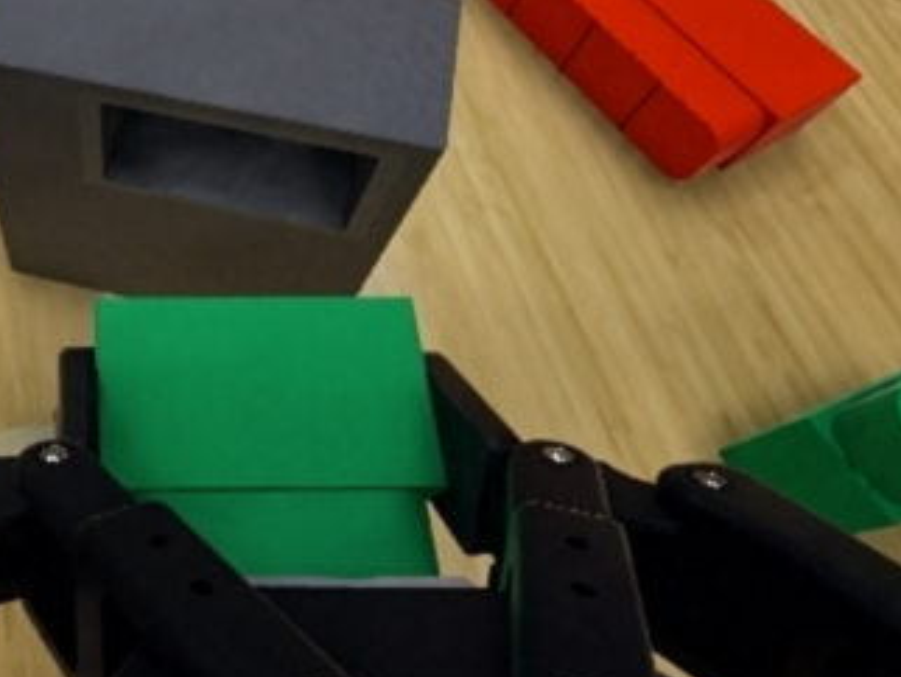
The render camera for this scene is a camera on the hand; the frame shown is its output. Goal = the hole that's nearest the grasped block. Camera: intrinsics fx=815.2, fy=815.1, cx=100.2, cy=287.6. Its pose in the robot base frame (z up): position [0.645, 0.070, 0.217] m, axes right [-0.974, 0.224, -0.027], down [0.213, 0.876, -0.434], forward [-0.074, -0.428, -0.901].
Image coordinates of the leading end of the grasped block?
(241, 329)
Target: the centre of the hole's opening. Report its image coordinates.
(228, 170)
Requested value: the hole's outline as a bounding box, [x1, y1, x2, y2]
[99, 102, 381, 231]
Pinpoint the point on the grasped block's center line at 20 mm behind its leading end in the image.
(250, 419)
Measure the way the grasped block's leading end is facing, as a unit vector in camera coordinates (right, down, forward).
[-0.01, -0.89, 0.46]
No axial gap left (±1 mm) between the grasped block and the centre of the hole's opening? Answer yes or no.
No
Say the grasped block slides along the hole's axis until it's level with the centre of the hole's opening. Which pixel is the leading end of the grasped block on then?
(276, 163)
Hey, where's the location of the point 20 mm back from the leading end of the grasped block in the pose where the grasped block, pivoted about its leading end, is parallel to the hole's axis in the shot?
(223, 417)
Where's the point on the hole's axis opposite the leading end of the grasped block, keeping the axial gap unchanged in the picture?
(191, 329)
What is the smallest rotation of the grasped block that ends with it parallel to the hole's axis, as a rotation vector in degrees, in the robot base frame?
[-1, 1, -15]
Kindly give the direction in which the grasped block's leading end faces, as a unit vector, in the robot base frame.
[-0.21, -0.98, -0.03]
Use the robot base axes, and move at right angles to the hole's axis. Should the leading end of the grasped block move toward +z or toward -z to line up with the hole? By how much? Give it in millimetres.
-z, 6.4 mm
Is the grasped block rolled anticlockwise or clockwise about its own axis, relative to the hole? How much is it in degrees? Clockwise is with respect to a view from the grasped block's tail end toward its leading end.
Clockwise, 1.9°
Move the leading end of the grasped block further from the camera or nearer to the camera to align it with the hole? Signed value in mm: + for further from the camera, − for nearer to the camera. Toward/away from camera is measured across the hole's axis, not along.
+6.2
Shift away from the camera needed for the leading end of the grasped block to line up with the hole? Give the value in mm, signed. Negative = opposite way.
+6.2
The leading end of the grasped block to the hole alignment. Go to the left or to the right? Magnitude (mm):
Left, 10.7 mm
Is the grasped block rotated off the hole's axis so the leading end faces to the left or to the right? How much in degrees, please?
Left, 15.5°
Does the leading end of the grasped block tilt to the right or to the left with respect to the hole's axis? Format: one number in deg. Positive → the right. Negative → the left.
-15.5
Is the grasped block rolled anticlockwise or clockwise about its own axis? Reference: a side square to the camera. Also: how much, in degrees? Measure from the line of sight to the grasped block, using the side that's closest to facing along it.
Clockwise, 11.5°
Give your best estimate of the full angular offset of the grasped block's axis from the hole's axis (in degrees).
15.5°
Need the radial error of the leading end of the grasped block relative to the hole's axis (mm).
12.4 mm
